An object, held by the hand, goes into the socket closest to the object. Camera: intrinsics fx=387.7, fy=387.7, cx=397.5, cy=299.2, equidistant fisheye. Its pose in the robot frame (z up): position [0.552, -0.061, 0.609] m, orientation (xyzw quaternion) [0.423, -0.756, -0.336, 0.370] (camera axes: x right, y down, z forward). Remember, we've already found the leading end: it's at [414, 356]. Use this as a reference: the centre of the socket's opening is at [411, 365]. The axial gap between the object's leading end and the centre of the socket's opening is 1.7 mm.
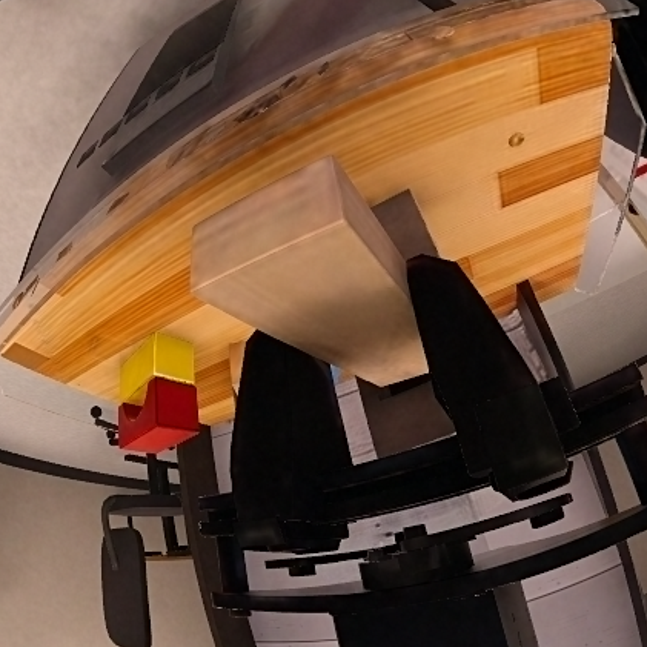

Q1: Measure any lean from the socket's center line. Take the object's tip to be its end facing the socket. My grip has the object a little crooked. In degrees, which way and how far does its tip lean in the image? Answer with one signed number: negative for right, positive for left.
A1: 4°
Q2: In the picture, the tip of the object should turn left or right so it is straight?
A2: right
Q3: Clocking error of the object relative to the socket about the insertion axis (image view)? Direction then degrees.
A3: CW 5 deg
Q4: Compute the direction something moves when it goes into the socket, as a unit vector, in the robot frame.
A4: [-1.00, 0.00, 0.00]
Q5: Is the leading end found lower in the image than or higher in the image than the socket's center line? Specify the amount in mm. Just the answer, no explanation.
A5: higher, 2 mm
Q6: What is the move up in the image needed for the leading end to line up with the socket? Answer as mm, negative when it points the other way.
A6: -2
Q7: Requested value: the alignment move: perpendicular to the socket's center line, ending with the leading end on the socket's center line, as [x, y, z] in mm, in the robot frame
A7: [0.0, 2.4, 1.8]
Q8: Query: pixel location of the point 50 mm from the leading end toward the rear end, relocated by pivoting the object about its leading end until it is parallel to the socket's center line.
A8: [345, 301]
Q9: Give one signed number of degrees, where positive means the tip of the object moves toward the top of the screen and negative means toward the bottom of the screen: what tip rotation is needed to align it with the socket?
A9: -4
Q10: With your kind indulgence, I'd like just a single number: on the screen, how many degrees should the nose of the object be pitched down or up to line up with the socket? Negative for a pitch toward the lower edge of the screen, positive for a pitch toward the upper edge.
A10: -4°
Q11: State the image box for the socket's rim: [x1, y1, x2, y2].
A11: [368, 328, 458, 401]
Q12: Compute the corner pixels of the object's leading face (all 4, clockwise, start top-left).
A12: [372, 350], [447, 325], [459, 363], [380, 387]
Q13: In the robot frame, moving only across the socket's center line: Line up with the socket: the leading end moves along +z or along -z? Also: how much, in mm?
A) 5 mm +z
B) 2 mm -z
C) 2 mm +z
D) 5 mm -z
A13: C
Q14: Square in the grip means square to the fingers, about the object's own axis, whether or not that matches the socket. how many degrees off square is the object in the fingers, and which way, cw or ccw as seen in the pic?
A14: 3° cw
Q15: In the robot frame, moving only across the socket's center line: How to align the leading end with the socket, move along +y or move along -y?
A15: +y
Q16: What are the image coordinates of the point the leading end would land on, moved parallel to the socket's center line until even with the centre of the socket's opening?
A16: [415, 358]
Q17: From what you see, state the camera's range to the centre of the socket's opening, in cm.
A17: 13.8 cm
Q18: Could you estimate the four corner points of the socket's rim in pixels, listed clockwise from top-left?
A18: [368, 361], [443, 328], [458, 368], [379, 401]
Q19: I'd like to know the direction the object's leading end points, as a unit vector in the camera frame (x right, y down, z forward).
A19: [0.30, 0.34, 0.89]
